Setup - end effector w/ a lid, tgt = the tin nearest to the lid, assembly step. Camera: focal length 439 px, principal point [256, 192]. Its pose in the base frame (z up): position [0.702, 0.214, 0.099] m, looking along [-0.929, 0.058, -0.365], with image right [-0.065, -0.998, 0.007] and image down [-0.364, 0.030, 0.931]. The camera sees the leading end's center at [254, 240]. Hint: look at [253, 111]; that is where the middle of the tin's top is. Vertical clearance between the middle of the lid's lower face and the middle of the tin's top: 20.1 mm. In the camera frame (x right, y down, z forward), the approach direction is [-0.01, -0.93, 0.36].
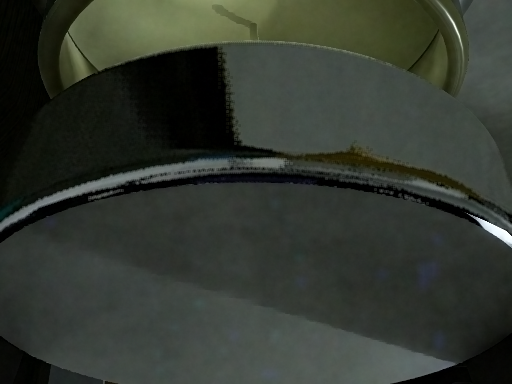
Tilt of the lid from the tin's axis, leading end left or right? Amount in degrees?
0°

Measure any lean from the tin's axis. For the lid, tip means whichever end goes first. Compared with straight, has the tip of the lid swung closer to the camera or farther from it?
farther

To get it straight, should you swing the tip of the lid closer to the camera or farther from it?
closer

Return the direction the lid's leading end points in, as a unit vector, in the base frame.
[-0.27, 0.01, -0.96]
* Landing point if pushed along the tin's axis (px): [253, 114]
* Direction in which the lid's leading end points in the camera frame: [0.00, -0.80, 0.61]

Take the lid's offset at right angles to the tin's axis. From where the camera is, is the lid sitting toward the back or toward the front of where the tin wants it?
back

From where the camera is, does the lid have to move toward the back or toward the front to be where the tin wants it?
front

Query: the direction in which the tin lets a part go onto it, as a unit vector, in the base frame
[0.00, 0.00, -1.00]

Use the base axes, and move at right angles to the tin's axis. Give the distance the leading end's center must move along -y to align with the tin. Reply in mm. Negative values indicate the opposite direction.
+0.1

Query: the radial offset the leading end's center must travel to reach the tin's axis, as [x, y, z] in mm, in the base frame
[0.9, -0.1, 0.0]
